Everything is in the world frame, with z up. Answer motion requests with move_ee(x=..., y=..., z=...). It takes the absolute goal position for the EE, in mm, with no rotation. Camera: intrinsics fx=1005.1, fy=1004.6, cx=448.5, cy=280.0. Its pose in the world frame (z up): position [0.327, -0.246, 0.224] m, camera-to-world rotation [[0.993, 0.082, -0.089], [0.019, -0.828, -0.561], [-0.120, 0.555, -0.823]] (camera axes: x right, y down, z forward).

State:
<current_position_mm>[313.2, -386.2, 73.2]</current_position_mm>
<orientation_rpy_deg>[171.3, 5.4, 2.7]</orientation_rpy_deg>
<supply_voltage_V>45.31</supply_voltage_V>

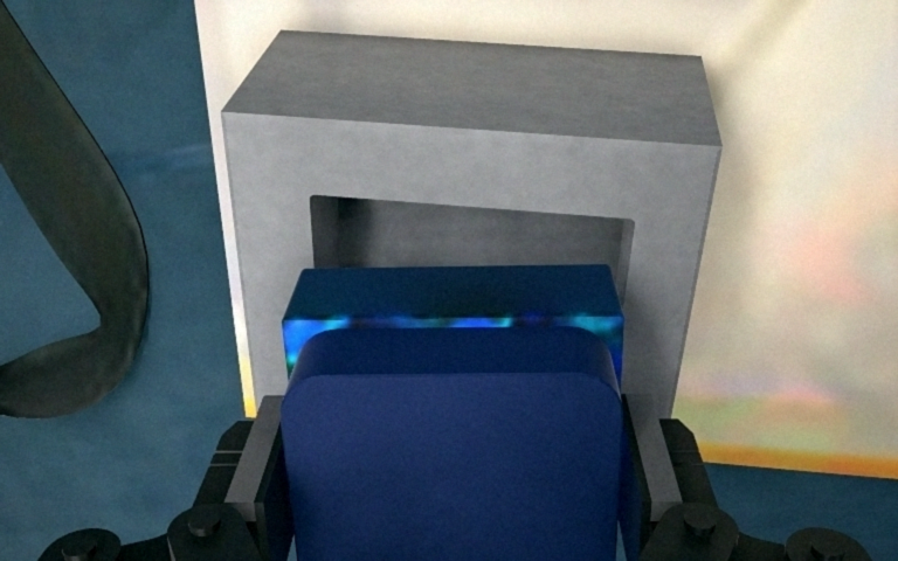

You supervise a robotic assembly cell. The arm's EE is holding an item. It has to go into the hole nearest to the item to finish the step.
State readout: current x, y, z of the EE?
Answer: [313.2, -386.2, 73.2]
